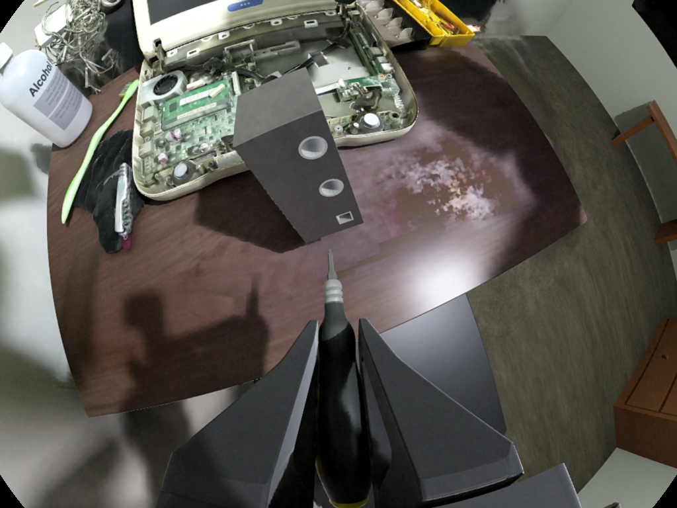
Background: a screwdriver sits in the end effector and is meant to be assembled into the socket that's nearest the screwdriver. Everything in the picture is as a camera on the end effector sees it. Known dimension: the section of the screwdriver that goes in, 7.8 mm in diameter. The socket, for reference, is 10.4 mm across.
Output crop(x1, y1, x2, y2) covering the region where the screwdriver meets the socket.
crop(190, 130, 390, 330)
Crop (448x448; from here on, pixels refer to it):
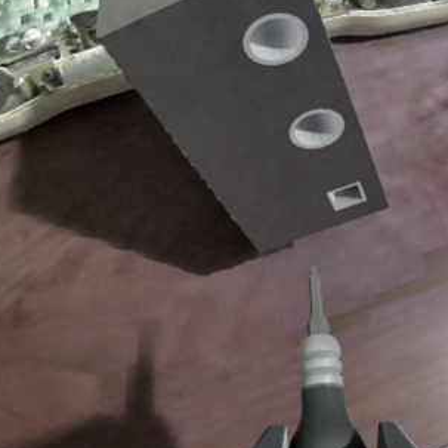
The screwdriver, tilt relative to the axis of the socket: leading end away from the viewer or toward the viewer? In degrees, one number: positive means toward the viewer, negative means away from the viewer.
5
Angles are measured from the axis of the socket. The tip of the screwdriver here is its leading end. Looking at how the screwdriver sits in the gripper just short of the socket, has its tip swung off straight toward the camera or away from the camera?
Its tip has swung 5° toward the camera.
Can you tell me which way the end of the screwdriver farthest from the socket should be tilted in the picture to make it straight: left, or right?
Right
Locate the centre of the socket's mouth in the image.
x=316, y=129
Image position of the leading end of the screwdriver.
x=313, y=266
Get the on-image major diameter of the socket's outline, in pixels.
46 px
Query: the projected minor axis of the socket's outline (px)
31 px
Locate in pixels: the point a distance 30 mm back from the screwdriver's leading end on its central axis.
x=324, y=418
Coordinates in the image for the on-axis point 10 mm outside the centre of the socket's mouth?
x=326, y=161
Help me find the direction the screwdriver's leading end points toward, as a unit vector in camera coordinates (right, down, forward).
[-0.07, -0.91, 0.41]
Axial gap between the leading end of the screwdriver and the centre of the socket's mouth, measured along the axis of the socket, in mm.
35 mm
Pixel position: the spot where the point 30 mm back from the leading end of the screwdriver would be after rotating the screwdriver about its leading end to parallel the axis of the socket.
x=349, y=411
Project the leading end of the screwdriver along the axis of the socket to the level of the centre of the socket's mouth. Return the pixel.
x=282, y=137
